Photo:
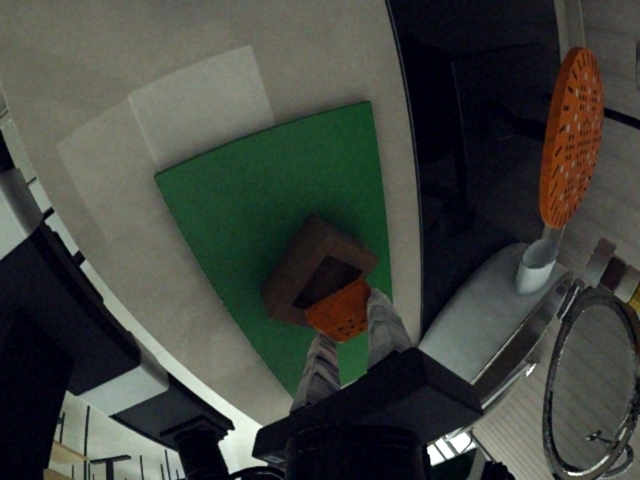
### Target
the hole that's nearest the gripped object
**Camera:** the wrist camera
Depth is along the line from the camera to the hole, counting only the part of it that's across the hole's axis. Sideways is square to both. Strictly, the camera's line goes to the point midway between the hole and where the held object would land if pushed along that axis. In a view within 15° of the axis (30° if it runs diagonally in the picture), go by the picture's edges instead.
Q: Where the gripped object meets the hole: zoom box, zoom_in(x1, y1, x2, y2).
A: zoom_in(240, 210, 400, 370)
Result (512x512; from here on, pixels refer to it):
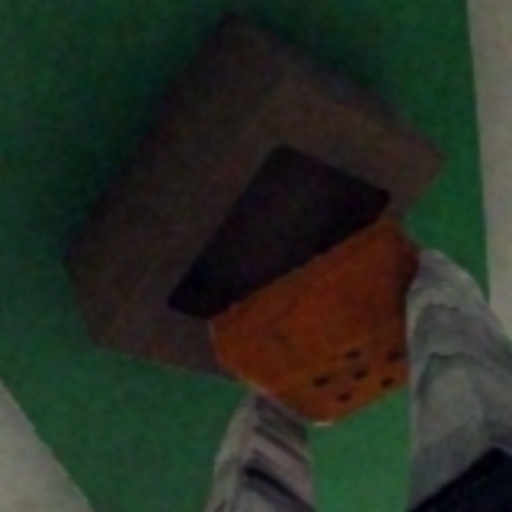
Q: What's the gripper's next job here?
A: Tilt the gripped object's back end 15° right and 2° towards the camera, pivoting on its leading end. Turn it 17° counterclockwise, as seen from its back end. Move the gripped object 3.0 mm left and 6.7 mm towards the camera. Then slide it straight in.
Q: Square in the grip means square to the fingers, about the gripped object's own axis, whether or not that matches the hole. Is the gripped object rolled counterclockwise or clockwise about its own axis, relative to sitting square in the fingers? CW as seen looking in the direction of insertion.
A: clockwise
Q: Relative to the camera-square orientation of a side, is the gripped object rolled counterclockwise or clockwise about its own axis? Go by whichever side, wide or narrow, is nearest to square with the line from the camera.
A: counterclockwise
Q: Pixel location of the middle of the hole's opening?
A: [281, 250]
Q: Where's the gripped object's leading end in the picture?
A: [336, 302]
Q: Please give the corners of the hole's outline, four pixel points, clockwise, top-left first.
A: [278, 140], [395, 194], [284, 341], [161, 307]
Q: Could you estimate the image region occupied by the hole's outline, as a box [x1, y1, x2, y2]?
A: [161, 140, 395, 341]
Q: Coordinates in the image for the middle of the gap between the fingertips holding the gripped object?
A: [356, 335]
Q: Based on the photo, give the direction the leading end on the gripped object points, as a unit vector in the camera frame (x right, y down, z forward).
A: [-0.19, -0.61, 0.77]
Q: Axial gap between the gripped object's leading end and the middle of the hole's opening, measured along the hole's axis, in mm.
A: 15.5 mm
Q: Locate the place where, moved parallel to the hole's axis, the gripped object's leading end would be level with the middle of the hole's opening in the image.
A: [304, 259]
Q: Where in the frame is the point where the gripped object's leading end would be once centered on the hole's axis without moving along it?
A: [312, 294]
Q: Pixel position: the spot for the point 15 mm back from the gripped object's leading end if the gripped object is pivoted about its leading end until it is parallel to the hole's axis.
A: [370, 348]
